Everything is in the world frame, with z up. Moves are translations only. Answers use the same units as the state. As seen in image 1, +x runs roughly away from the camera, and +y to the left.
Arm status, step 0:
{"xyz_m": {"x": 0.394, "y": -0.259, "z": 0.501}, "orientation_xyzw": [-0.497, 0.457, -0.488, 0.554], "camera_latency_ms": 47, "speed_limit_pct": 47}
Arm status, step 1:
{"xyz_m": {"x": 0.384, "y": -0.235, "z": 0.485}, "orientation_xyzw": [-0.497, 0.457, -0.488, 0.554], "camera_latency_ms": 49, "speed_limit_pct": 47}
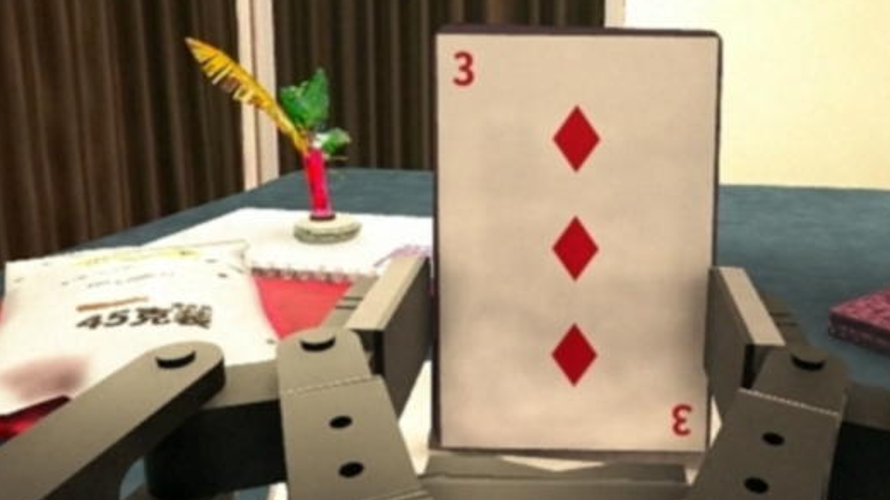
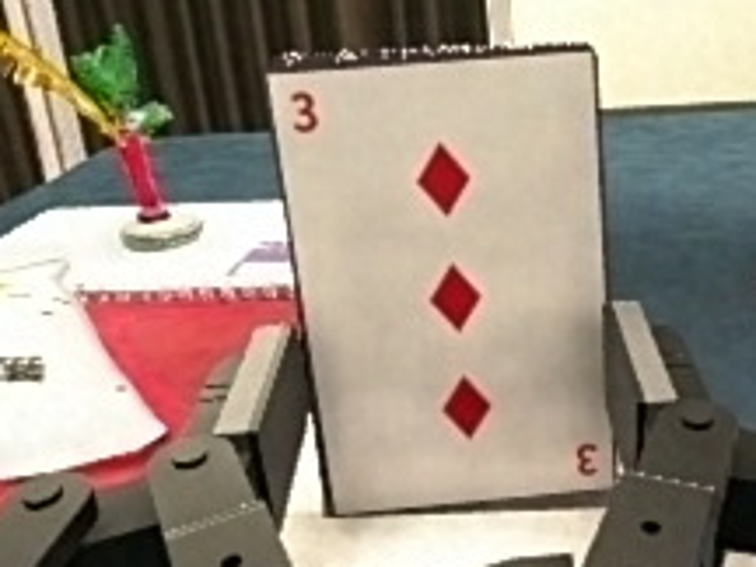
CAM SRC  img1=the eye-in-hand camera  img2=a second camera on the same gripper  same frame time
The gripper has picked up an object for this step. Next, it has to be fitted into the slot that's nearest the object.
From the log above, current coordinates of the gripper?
{"x": 0.384, "y": -0.235, "z": 0.485}
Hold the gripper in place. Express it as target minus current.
{"x": 0.000, "y": 0.000, "z": 0.000}
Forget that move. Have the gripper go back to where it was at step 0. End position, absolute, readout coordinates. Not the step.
{"x": 0.394, "y": -0.259, "z": 0.501}
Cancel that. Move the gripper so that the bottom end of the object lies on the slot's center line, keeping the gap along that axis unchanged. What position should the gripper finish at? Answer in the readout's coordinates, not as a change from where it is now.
{"x": 0.384, "y": -0.235, "z": 0.485}
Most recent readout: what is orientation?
[-0.497, 0.457, -0.488, 0.554]
